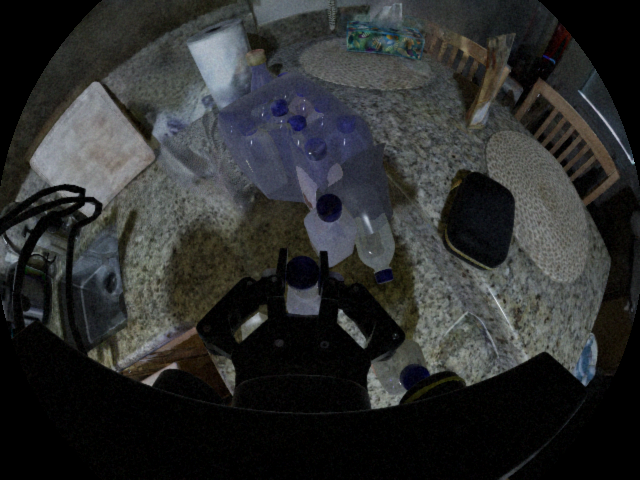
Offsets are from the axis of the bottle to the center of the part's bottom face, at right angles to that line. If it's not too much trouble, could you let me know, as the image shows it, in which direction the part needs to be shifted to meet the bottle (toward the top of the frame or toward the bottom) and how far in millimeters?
Toward the bottom of the frame, 6.8 mm
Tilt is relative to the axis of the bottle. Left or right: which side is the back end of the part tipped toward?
Right
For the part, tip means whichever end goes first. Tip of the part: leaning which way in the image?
Left
